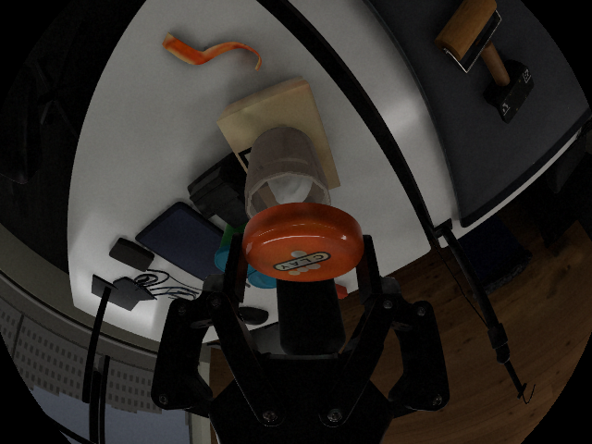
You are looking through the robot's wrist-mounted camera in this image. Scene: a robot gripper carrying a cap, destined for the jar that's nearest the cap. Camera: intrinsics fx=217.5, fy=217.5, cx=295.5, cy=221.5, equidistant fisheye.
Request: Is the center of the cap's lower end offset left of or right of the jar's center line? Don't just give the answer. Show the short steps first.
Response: Leading end at (303, 240), jar at (288, 208)
Gap along the axis ≈ 40.6 mm
Pushed straight on, it lands at (296, 198)
Its miss has a component of 9.0 px right
Scale that way ≈ 1.31 px/mm
Offset = 9.0 / 1.31 = 6.9 mm
Answer: Right
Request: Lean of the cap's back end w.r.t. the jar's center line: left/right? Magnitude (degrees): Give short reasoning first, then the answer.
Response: Leading end at (303, 240)
10 mm back along its center line: (302, 254)
If it were straight, that would be at (305, 253)
The difference has a component of 2.3 px left
At about 1.7 px/mm, that's 2.3 / 1.7 = 1.4 mm
Its back end leans asin(1.4 / 10) = 8° that way, so its leading end points right
Answer: Left, 8°
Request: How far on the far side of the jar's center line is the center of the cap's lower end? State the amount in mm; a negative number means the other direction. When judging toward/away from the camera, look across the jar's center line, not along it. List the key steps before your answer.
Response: Leading end at (303, 240), jar at (288, 208)
Gap along the axis ≈ 40.6 mm
Pushed straight on, it lands at (296, 198)
Its miss has a component of 9.2 px towards the camera
Scale that way ≈ 0.99 px/mm
Offset = 9.2 / 0.99 = 9.3 mm
Answer: -9.3
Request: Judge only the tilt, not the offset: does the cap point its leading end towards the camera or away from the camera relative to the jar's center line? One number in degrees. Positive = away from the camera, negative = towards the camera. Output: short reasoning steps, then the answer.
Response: Leading end at (303, 240)
10 mm back along its center line: (302, 254)
If it were straight, that would be at (305, 253)
The difference has a component of 1.3 px away from the camera
At about 0.98 px/mm, that's 1.3 / 0.98 = 1.3 mm
Its back end leans asin(1.3 / 10) = 7° that way, so its leading end points towards the camera
Answer: -7
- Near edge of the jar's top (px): (283, 173)
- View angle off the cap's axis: 59°
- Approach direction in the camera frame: [-0.10, -0.71, 0.69]
